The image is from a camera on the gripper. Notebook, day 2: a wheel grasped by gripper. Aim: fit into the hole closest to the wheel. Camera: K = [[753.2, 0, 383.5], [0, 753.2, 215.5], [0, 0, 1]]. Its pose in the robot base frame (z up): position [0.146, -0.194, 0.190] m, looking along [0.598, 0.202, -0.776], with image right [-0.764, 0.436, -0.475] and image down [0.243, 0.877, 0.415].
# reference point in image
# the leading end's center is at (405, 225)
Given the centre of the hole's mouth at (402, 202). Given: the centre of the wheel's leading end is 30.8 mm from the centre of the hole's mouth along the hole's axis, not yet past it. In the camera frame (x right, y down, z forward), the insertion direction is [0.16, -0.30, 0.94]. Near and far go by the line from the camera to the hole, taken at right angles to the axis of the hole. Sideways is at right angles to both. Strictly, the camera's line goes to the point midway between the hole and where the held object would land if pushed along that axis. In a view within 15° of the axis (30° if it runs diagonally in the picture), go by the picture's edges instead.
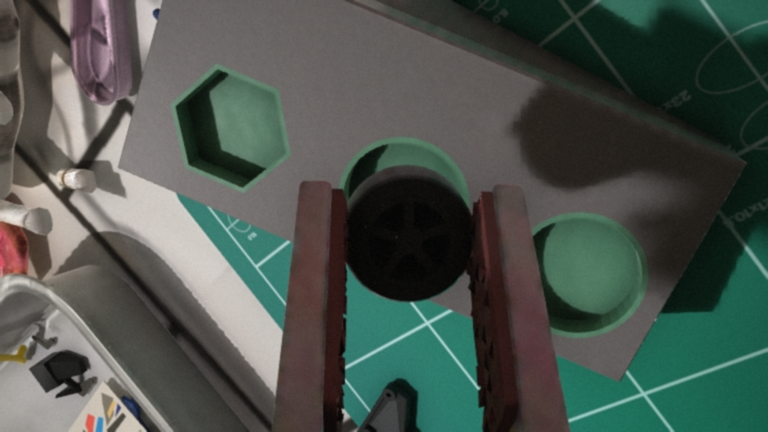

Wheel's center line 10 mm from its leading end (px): (408, 239)
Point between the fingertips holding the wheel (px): (408, 216)
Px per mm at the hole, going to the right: 4.2
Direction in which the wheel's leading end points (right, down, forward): [-0.03, -0.25, 0.97]
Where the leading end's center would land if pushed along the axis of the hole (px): (423, 184)
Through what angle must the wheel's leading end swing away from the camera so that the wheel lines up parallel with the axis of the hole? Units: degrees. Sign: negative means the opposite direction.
-7
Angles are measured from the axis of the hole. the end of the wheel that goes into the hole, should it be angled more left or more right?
right
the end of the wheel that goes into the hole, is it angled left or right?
left
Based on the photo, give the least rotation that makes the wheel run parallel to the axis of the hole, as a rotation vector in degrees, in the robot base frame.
[2, 11, 1]
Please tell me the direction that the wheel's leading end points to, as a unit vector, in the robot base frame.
[0.54, -0.04, -0.84]
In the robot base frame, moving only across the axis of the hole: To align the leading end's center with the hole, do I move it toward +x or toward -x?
+x
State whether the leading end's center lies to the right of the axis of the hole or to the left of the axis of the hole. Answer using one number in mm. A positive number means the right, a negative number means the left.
3
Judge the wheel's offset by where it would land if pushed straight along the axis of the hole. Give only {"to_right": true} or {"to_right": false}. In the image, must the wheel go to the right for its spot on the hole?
{"to_right": false}
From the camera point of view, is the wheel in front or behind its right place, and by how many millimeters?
In front, 6 mm
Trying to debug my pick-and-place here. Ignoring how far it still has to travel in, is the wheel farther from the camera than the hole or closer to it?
Closer
